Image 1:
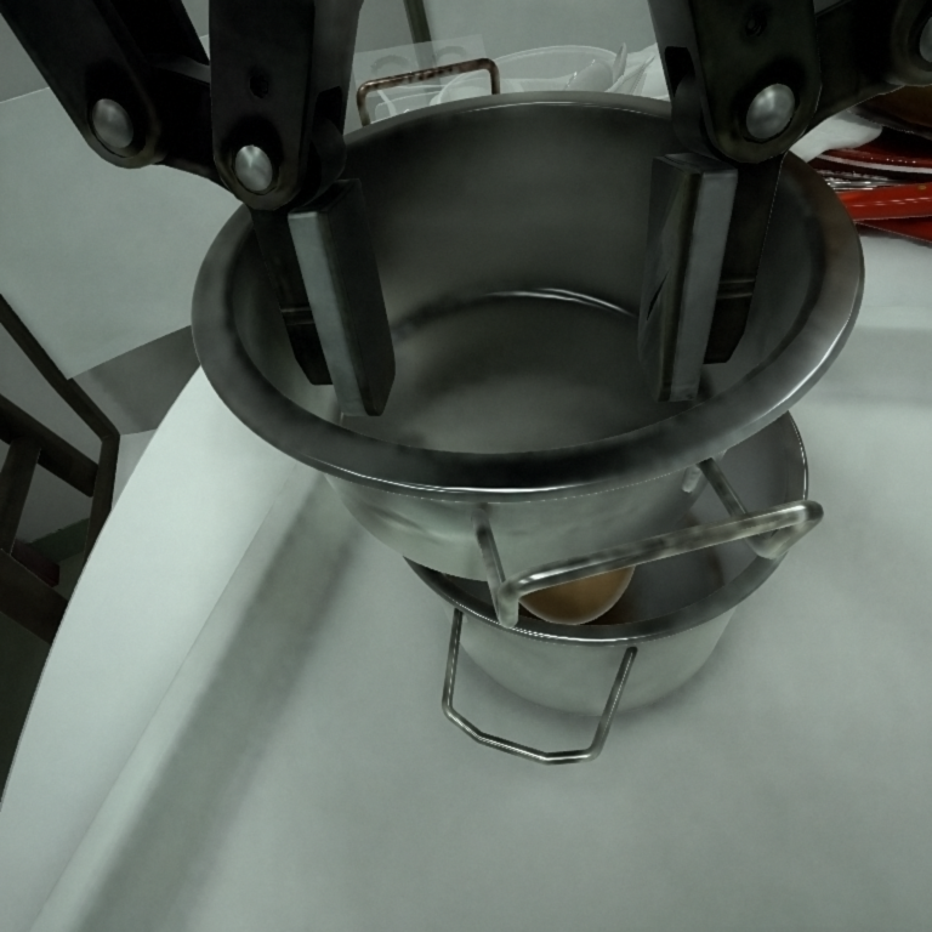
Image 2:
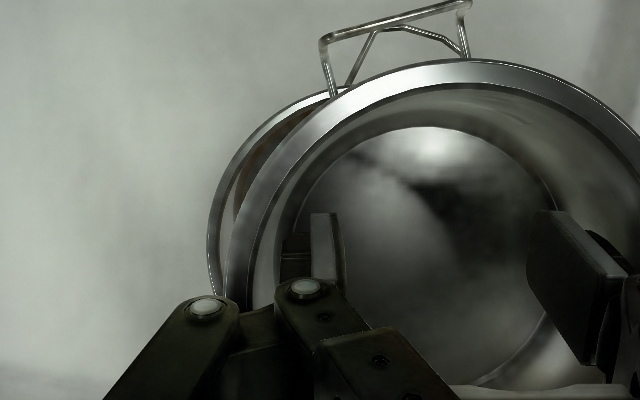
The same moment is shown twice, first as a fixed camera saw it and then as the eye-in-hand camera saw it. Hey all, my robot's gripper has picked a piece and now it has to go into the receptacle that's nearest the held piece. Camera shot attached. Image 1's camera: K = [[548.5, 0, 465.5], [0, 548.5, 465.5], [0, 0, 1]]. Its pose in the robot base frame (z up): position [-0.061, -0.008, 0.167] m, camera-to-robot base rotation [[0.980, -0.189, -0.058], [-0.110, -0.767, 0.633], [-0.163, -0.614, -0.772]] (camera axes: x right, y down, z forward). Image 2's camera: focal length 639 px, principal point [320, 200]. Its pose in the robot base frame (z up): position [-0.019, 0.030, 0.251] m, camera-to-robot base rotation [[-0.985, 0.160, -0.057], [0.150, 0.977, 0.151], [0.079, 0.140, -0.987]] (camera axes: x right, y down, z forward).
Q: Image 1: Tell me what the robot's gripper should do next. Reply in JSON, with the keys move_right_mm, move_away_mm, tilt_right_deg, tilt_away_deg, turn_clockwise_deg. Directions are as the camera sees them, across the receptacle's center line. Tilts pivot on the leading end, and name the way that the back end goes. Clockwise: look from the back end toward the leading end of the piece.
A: {"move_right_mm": 13.5, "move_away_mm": -1.6, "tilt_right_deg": -3, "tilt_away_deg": 3, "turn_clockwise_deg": 0}
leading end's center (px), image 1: [514, 411]
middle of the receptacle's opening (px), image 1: [576, 441]
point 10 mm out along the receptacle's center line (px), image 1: [576, 412]
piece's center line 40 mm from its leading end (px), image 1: [506, 254]
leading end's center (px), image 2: [422, 260]
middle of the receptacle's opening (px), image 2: [370, 248]
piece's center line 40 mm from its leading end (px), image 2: [455, 294]
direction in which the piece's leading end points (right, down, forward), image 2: [-0.02, -0.09, 1.00]
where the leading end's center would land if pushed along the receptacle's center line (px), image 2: [414, 252]
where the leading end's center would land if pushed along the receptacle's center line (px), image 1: [518, 440]
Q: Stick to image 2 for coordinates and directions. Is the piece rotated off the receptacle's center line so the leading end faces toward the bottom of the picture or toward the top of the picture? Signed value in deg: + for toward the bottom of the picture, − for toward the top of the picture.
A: 3
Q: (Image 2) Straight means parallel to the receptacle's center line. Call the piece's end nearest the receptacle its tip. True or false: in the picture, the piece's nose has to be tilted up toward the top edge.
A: True
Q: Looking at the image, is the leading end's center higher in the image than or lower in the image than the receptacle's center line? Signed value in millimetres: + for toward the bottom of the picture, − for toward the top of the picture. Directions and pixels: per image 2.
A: 1.6
